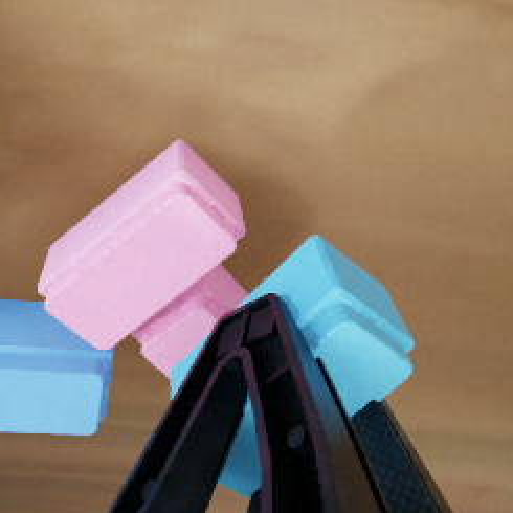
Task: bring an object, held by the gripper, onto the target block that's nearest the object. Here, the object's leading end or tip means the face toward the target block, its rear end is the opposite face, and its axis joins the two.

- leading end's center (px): (276, 329)
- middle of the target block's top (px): (140, 276)
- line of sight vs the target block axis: 36 deg
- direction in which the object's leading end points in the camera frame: [-0.14, -0.41, 0.90]
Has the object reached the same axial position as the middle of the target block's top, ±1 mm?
no
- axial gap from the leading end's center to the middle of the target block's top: 9.5 mm
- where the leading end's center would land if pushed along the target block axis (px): (268, 298)
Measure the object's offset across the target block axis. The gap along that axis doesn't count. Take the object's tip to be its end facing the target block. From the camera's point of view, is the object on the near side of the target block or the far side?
The far side.
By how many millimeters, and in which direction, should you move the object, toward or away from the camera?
8.9 mm toward the camera
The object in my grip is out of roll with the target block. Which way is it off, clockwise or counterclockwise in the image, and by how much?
Counterclockwise, by 7°.
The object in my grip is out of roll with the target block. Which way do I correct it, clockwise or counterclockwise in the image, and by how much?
Clockwise, by 7°.
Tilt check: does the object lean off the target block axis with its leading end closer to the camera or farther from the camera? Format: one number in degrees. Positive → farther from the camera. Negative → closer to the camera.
-1
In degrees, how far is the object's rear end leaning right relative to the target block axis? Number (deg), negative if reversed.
1
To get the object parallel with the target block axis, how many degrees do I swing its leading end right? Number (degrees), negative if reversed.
1
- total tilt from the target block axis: 1 deg
